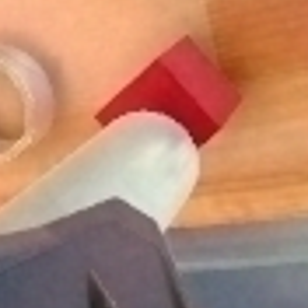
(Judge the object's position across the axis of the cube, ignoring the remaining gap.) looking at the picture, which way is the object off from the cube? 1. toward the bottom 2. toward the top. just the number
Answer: 1
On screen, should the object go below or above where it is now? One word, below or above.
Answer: above
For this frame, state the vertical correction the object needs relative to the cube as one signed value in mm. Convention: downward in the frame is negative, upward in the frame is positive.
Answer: +4 mm
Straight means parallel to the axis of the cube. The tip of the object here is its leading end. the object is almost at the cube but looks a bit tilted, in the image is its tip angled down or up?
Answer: its tip is angled down.
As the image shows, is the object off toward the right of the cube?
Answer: Yes
